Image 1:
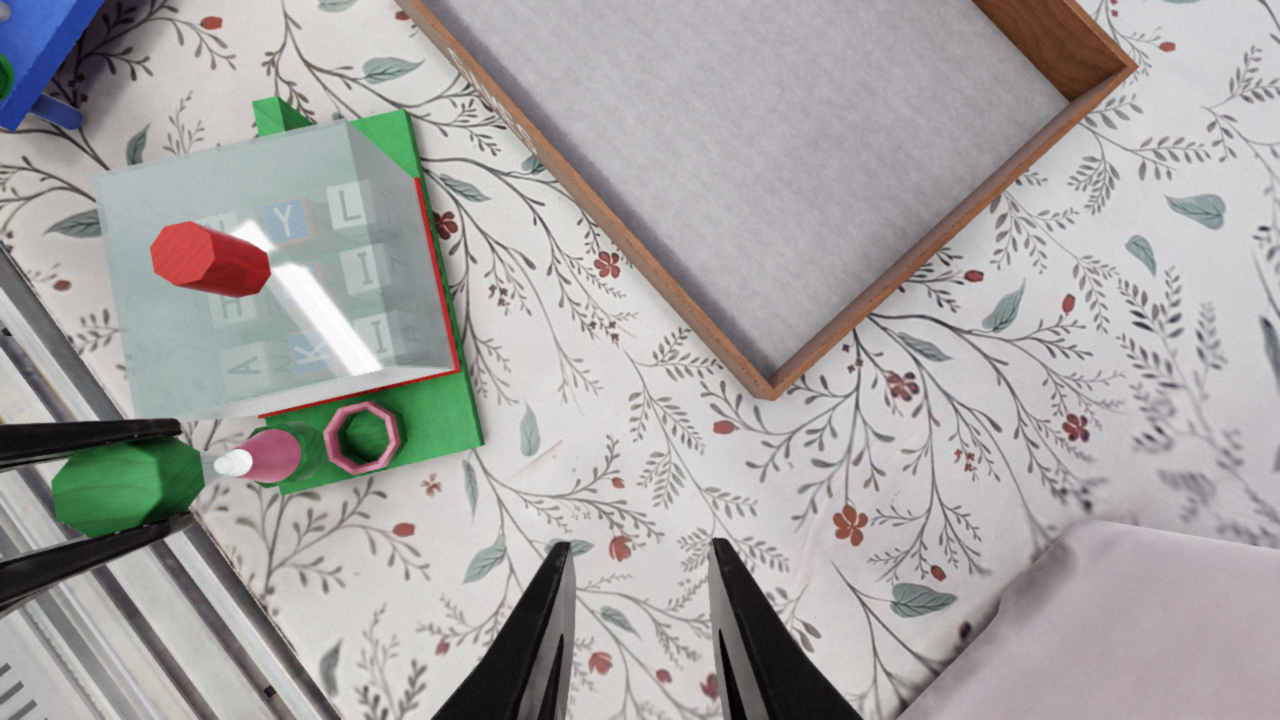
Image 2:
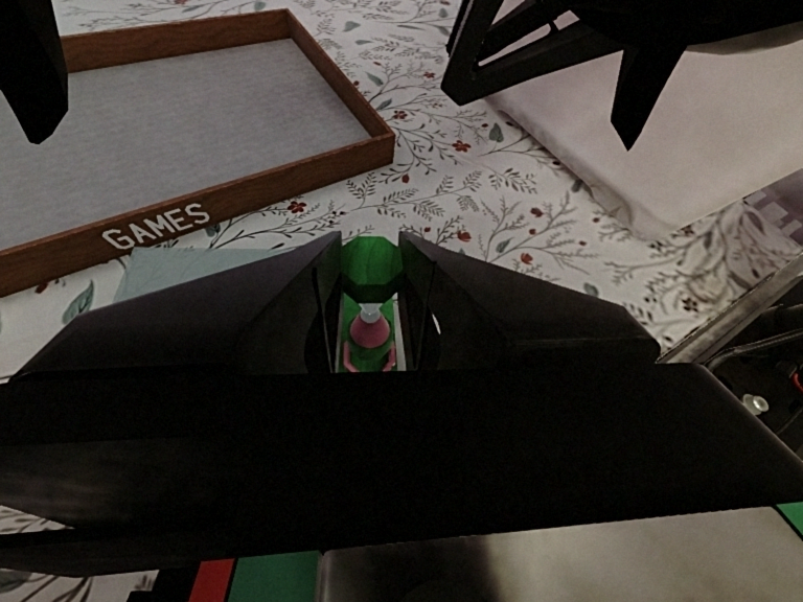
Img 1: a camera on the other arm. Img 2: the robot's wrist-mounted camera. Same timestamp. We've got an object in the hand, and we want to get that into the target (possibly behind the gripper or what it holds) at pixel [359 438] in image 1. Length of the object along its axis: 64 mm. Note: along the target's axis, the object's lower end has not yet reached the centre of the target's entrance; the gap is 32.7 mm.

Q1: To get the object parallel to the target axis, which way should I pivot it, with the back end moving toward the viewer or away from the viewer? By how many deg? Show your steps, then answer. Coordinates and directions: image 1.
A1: If it were straight, the object would be seen about 40° from end-on
It's seen about 32° from end-on
Its back end leans 40 - 32 = 8° toward the viewer, so its leading end points away from the viewer
Final answer: away, 8°

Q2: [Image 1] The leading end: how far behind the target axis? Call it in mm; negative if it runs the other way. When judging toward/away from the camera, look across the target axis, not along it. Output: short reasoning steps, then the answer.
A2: Image 1: leading end at (295, 451), target at (359, 438)
Image 2: leading end at (370, 340), target at (369, 352)
Let g be the gap along the axis, d the offset away from image 1's camera, and s the offset downward in image 1
s ≈ -0.3 mm
In image 1 it looks 20.5 mm out along the axis: 0.57 g + 0.82 d = 20.5
In image 2 it looks 6.0 mm out along the axis: 0.25 g - 0.97 d + 0.06 s = 6.0
Solving: g = 32.7 mm, d = 2.2 mm
Final answer: 2.2

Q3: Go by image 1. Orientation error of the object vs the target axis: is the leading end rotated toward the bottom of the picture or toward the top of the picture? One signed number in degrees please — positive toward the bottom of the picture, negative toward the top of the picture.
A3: 1
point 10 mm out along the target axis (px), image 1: (343, 441)
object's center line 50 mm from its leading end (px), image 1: (165, 476)
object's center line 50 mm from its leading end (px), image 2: (370, 283)
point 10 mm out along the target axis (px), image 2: (369, 348)
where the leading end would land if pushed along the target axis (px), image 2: (369, 356)
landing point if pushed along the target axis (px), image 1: (354, 438)

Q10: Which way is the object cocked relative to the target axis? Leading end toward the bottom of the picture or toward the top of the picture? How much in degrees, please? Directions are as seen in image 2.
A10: down, 8°

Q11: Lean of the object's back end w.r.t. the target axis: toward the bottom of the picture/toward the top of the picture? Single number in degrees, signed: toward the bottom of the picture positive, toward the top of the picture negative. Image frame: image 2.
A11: -8
